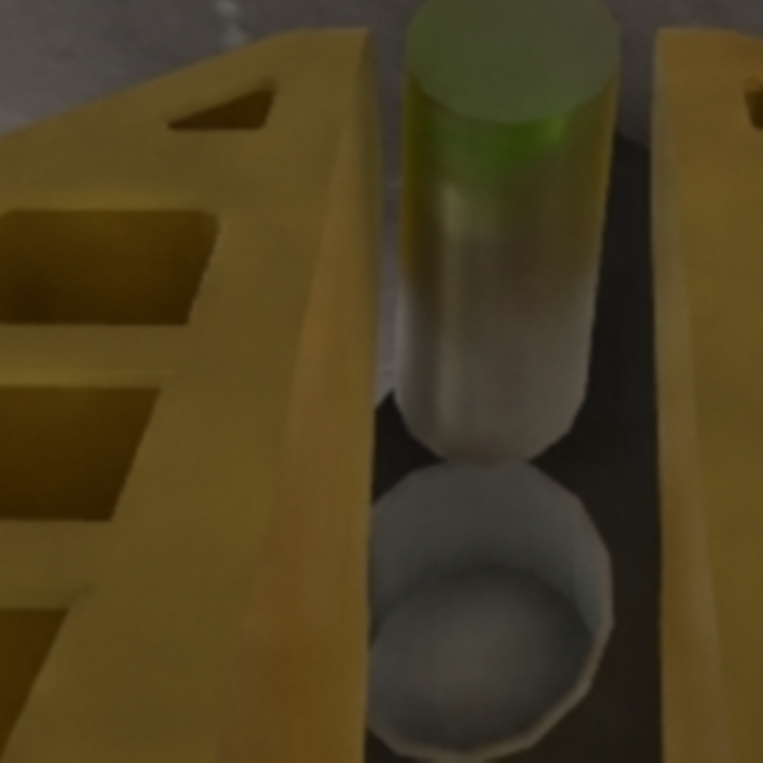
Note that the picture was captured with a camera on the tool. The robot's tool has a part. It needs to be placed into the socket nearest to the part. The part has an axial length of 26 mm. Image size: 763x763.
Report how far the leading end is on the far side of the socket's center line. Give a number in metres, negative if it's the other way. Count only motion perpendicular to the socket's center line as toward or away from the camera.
+0.0072
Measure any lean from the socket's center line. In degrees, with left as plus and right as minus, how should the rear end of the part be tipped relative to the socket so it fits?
+6°
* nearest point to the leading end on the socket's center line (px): (456, 503)
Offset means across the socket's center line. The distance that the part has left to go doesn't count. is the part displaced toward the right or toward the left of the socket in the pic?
toward the right
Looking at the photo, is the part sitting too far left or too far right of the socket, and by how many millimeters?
Too far right, 2.7 mm
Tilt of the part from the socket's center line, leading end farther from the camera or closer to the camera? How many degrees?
closer, 6°
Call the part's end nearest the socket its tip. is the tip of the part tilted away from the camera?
no
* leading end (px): (490, 379)
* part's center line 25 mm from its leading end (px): (508, 63)
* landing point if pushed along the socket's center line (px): (499, 478)
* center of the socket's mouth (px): (468, 599)
